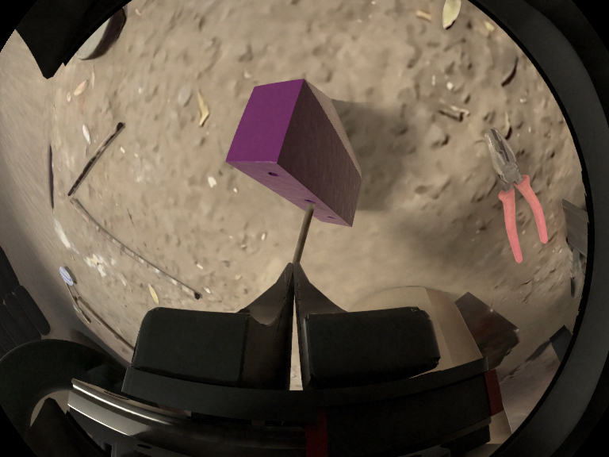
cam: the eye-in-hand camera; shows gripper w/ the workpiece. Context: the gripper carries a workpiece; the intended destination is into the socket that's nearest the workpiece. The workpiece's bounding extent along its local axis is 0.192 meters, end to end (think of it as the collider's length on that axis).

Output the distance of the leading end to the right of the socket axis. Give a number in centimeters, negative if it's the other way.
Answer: 0.2
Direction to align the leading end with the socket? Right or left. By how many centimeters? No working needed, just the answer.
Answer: Left, 0.2 cm
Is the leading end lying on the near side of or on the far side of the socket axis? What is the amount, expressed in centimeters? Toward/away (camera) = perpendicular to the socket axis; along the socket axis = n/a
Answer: Can't tell exactly from this view: probably between 0.5 cm to the near side and 0.7 cm to the far side. I'd look again from closer, or from another side.
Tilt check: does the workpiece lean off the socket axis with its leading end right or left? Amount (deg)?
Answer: Right, 1 deg
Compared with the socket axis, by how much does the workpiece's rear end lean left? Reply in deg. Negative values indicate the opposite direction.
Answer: 1
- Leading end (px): (311, 204)
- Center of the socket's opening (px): (309, 201)
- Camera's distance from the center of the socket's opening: 15.0 cm
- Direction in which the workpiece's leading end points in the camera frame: [0.26, -0.96, -0.05]
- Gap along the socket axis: 0.1 cm
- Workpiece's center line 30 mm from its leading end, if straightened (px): (300, 250)
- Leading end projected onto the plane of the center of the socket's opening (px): (312, 202)
